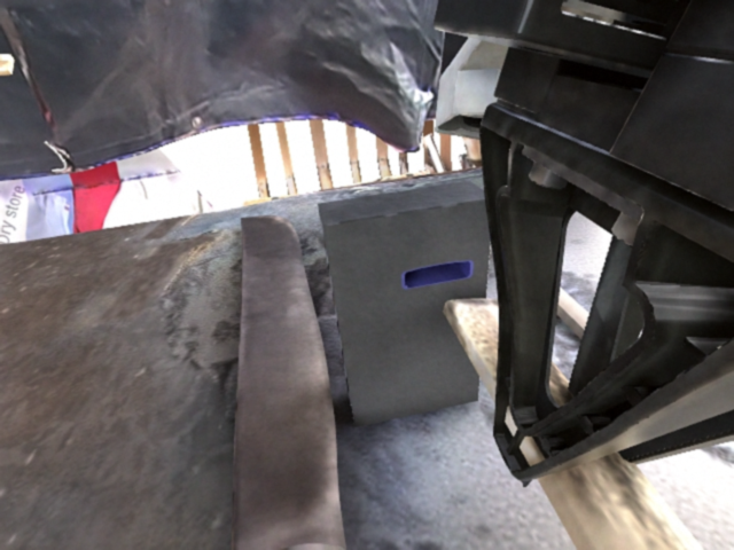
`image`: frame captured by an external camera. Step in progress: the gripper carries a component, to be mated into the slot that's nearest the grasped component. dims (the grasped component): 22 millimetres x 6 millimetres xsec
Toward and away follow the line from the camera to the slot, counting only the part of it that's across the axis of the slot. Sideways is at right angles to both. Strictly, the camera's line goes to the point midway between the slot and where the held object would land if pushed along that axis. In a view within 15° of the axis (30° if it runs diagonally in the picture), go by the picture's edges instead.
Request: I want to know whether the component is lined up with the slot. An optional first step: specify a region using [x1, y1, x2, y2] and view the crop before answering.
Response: [360, 210, 670, 520]
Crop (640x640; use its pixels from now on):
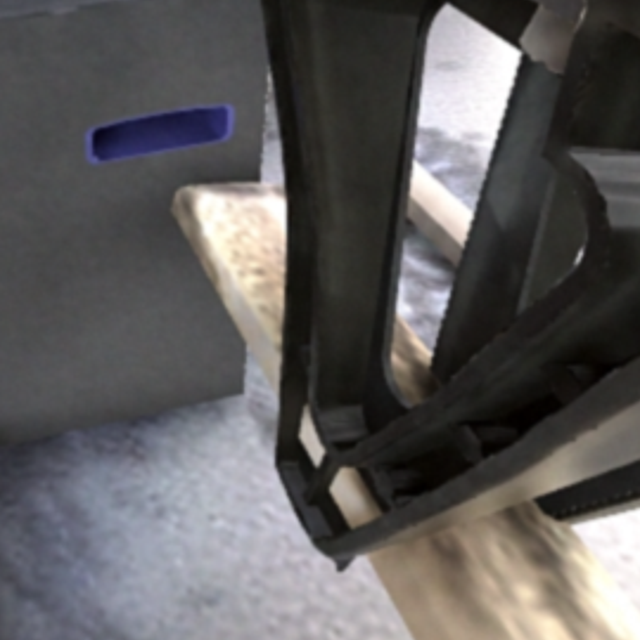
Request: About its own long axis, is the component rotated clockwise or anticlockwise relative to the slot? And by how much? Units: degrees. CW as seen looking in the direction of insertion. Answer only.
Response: 12° clockwise
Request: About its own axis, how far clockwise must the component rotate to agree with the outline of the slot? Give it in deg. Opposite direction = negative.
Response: -12
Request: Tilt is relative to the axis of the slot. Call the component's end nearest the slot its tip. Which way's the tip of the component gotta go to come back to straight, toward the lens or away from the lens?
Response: Away
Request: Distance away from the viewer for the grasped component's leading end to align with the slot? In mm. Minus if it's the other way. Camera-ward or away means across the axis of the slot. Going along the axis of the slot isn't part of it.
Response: -16.2
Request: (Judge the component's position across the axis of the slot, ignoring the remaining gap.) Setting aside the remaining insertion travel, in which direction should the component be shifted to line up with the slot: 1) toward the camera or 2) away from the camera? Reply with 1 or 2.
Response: 1
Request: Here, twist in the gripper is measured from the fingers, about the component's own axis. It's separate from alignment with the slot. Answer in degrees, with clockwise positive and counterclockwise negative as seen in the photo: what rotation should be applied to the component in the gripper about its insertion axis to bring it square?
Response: +3°
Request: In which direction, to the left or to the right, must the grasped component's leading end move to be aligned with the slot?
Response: left
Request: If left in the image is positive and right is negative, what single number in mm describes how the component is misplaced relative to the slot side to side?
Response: -3.5 mm
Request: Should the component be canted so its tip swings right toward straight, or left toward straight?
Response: Left
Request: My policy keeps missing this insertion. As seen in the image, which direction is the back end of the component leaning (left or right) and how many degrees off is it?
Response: Left, 2 degrees
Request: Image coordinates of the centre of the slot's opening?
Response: (160, 132)
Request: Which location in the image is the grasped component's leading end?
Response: (234, 197)
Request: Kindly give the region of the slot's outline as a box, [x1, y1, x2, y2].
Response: [92, 107, 228, 160]
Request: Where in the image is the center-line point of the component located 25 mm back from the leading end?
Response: (307, 302)
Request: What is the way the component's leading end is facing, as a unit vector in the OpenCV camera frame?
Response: [-0.18, -0.53, 0.83]
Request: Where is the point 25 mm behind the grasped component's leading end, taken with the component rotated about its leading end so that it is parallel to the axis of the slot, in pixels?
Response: (309, 295)
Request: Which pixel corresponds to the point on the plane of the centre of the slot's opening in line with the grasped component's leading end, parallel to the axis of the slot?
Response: (223, 181)
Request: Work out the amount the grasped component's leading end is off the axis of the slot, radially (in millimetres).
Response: 16.5
